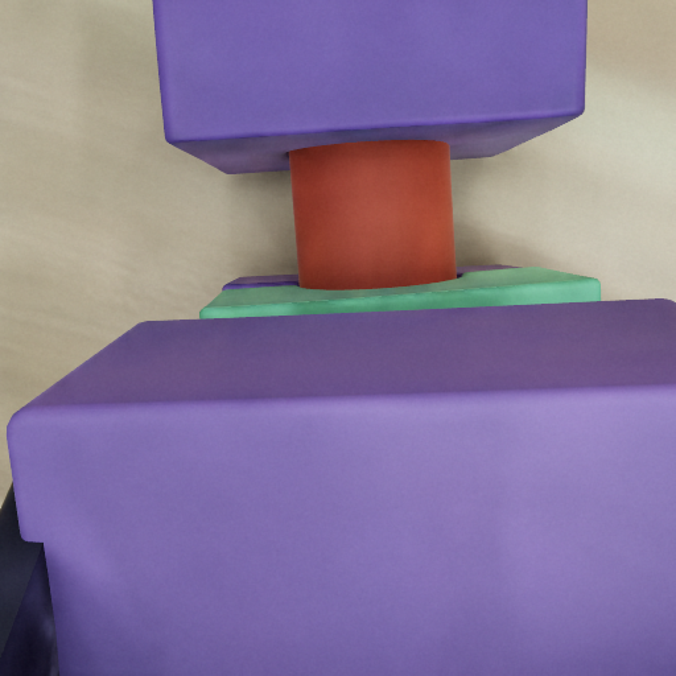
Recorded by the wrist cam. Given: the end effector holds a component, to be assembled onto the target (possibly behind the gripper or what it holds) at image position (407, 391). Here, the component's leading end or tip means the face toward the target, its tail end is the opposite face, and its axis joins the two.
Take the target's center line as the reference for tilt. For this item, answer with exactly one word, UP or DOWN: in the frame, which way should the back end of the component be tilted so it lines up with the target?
UP
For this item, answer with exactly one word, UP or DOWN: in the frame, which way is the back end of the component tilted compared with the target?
DOWN
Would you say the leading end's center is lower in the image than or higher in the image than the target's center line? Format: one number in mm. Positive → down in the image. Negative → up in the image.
+0.1
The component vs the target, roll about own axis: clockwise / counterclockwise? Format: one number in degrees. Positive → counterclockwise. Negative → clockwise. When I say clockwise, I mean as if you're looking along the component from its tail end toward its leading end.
-1
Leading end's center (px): (399, 435)
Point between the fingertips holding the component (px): (401, 421)
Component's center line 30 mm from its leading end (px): (407, 541)
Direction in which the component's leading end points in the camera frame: [0.05, -0.25, 0.97]
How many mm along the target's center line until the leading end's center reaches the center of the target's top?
Unclear when looking along the axis: about 24 to 39 mm. A side view would settle it.
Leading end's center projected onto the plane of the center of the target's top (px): (381, 392)
